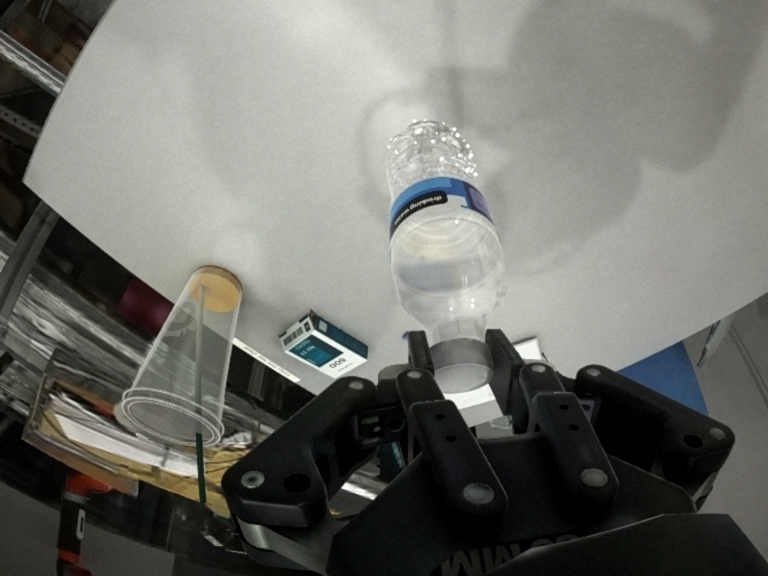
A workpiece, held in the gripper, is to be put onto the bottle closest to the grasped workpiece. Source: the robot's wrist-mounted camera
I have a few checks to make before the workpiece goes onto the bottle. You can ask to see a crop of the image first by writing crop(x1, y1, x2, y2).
crop(410, 260, 530, 380)
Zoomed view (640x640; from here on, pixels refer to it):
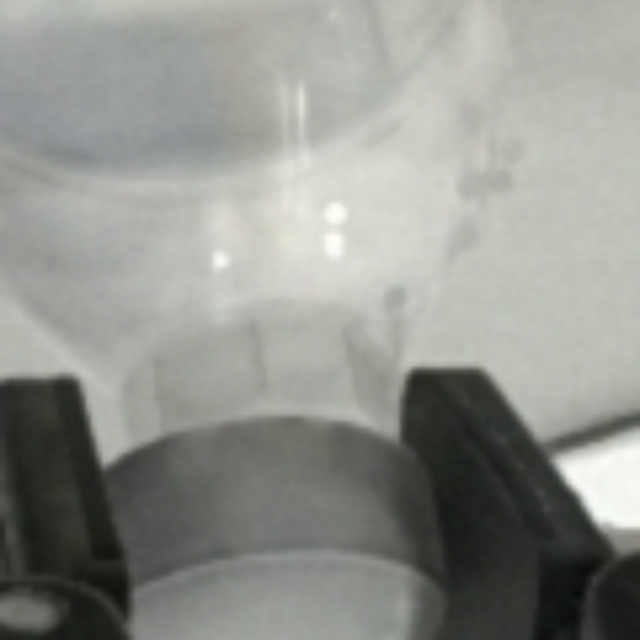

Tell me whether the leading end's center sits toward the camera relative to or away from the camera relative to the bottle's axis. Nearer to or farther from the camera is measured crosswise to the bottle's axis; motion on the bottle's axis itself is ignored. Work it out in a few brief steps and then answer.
Leading end at (246, 506), bottle at (275, 475)
Gap along the axis ≈ 7.0 mm
Pushed straight on, it lands at (236, 436)
Its miss has a component of 44.4 px toward the camera
Scale that way ≈ 7.0 px/mm
Offset = 44.4 / 7.0 = 6.3 mm
=> Toward

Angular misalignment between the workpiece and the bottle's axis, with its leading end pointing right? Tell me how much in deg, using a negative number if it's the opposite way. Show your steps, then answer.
Leading end at (246, 506)
10 mm back along its center line: (260, 619)
If it were straight, that would be at (261, 612)
The difference has a component of 1.5 px left
At about 12.99 px/mm, that's 1.5 / 12.99 = 0.1 mm
Its rear end leans asin(0.1 / 10) = 1° that way, so its leading end points right
=> 1

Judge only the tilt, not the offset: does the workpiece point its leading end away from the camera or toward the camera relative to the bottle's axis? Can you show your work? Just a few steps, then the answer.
If it were straight, the workpiece would be seen about 56° from end-on
It's seen about 62° from end-on
Its rear end leans 62 - 56 = 6° away from the camera, so its leading end points toward the camera
=> Toward
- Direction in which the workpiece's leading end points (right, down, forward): [-0.01, -0.78, 0.62]
